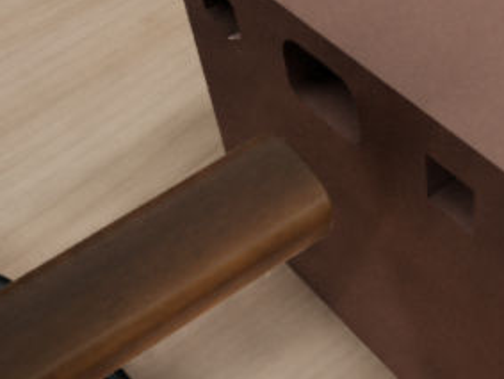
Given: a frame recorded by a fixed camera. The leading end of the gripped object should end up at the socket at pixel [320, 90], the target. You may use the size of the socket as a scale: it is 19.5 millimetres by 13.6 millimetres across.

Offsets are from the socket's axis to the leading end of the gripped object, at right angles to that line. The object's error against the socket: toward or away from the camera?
Toward
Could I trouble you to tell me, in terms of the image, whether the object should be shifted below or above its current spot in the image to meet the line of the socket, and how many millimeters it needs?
Above, 9.9 mm
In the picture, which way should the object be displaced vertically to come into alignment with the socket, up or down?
Up
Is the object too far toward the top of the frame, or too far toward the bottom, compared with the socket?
Too far toward the bottom
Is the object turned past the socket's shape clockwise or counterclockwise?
clockwise
